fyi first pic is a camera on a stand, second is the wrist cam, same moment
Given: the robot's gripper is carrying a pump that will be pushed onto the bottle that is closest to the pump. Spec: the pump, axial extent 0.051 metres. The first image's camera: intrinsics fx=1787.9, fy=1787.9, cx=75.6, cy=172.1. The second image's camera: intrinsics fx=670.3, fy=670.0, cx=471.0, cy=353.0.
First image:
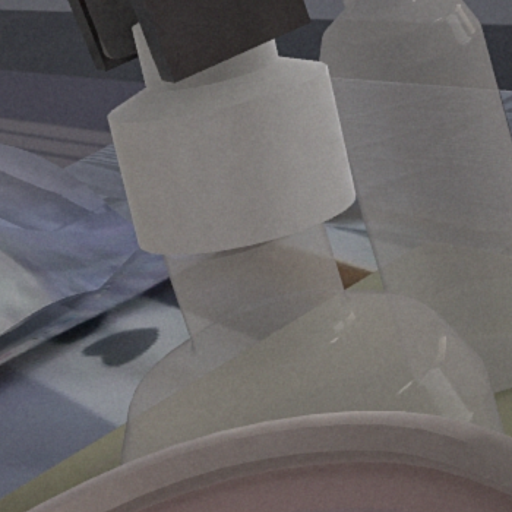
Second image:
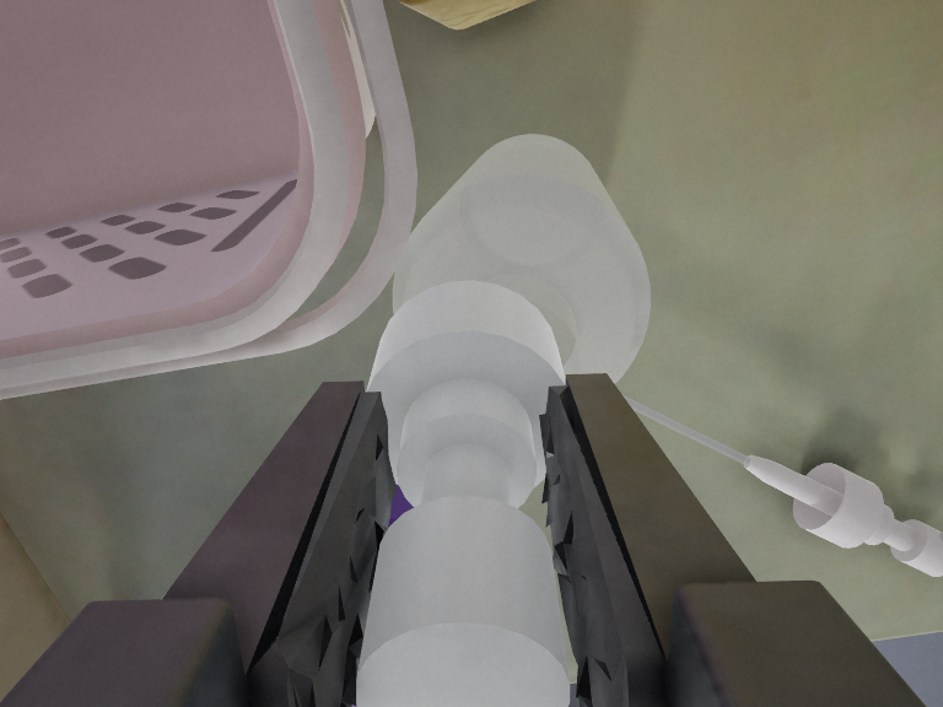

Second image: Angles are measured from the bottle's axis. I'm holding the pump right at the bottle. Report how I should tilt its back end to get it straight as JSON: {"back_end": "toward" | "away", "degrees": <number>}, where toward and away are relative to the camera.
{"back_end": "toward", "degrees": 7}
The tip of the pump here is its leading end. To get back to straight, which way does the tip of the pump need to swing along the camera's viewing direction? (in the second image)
Away from the camera
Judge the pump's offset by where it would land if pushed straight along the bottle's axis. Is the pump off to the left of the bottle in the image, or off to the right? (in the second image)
It's off to the left.
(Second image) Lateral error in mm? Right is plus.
-6.0 mm
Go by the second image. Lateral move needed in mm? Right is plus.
6.0 mm
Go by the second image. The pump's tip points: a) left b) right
a
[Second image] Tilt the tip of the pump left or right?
Right
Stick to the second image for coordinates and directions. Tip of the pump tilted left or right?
Left
